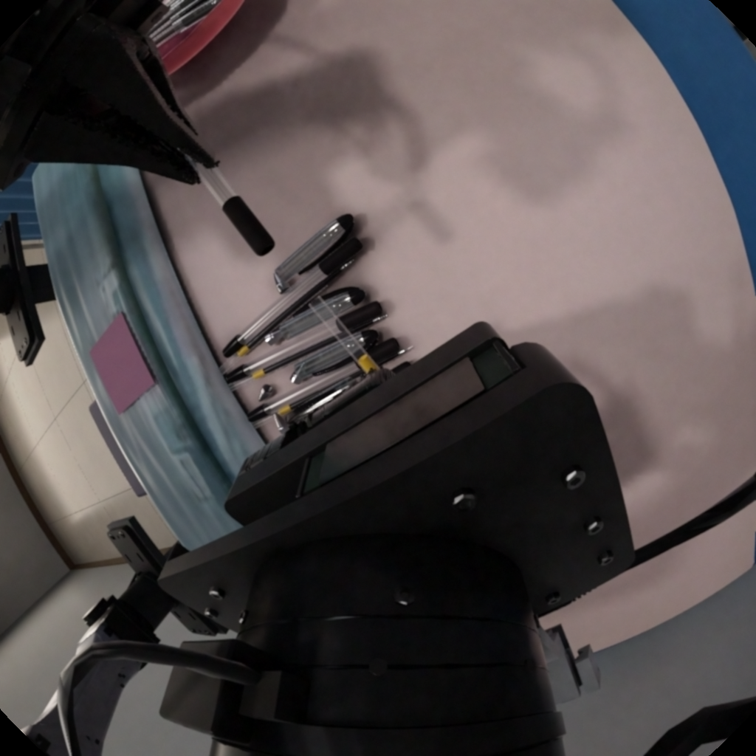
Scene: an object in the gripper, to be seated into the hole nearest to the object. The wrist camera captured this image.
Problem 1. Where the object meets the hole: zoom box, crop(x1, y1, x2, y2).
crop(230, 200, 410, 380)
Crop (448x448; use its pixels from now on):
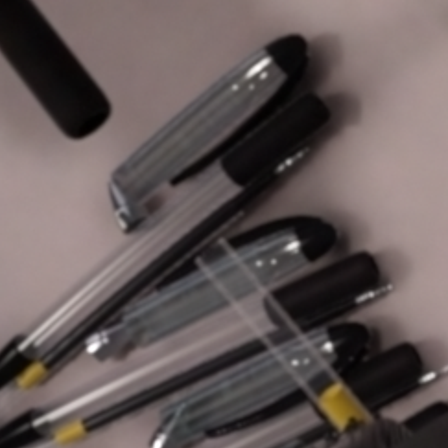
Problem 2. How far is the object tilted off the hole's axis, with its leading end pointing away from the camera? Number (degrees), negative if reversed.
-12
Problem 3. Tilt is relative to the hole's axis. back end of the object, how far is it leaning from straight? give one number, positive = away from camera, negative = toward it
+12°
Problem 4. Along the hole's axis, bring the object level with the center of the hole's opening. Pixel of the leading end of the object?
[99, 117]
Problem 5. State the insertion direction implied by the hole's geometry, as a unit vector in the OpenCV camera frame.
[-0.63, -0.76, -0.15]
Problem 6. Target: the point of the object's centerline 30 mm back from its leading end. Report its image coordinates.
[326, 389]
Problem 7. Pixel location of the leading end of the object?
[209, 249]
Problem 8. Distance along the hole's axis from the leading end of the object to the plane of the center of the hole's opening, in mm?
28.9 mm
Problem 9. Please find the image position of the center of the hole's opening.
[91, 123]
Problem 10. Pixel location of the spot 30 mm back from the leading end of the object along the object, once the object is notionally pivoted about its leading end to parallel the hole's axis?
[330, 395]
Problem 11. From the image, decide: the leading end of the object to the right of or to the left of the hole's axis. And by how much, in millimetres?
Right, 1.6 mm
